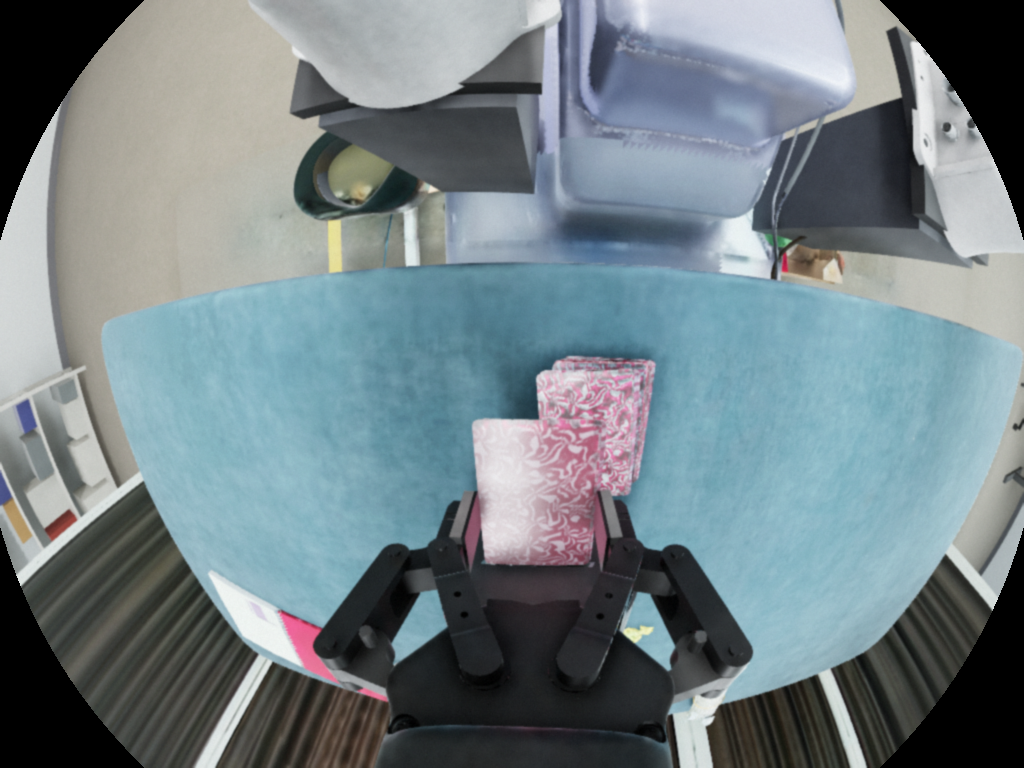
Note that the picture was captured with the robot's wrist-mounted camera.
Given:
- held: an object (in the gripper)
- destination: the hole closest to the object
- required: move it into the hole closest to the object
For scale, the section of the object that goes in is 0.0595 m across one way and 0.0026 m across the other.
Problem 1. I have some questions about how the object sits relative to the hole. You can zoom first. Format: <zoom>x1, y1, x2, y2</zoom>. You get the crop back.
<zoom>400, 370, 680, 650</zoom>
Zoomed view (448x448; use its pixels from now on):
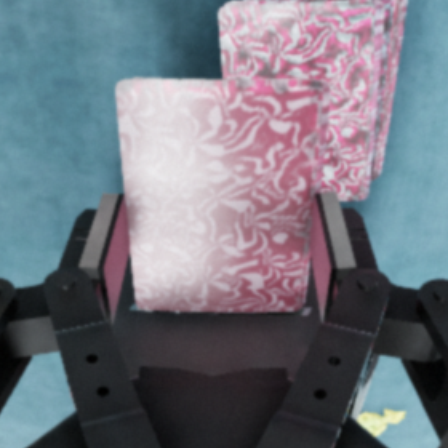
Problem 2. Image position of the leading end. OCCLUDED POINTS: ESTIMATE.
(220, 312)
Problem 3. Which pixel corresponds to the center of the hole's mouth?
(220, 310)
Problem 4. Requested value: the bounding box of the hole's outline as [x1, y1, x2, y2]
[136, 303, 305, 315]
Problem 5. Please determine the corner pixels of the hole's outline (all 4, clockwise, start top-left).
(138, 303), (304, 308), (305, 315), (136, 310)
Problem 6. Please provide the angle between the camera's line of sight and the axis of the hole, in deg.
42.2 degrees
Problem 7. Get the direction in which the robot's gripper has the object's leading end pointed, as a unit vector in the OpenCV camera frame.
[0.02, 0.95, 0.31]
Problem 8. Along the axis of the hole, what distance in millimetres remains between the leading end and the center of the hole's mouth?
3.3 mm
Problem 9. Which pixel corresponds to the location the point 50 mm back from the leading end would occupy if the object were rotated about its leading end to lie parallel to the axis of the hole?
(224, 202)
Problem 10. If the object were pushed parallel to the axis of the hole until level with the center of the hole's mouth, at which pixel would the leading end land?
(220, 318)
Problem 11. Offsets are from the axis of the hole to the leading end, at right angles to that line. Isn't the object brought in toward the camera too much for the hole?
Yes
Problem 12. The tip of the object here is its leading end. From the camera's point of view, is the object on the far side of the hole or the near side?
The near side
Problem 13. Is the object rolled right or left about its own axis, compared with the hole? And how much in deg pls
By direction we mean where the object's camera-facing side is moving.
right, 0.8 degrees
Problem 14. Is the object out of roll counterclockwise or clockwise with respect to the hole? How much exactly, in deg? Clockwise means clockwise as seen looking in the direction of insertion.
counterclockwise, 0.8 degrees
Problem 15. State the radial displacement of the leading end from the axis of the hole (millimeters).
3.5 mm
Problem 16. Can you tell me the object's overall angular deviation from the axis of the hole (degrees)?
1.6 degrees
